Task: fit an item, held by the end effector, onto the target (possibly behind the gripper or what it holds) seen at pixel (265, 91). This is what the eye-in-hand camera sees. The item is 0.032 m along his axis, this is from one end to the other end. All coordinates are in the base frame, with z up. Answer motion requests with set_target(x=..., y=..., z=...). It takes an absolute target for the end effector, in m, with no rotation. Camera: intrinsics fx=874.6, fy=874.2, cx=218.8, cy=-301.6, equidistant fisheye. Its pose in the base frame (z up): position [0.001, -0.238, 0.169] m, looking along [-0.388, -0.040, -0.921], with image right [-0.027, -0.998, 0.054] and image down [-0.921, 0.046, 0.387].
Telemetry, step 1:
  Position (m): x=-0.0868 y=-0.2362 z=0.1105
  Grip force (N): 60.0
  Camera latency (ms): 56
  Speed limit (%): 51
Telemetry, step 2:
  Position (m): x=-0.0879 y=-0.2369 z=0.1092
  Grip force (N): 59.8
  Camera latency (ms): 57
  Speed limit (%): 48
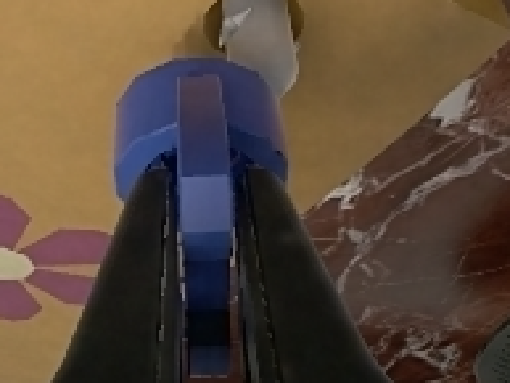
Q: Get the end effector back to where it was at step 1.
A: set_target(x=-0.0868, y=-0.2362, z=0.1105)
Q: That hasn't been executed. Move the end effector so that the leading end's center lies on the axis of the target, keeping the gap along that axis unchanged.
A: set_target(x=-0.0853, y=-0.2459, z=0.1092)
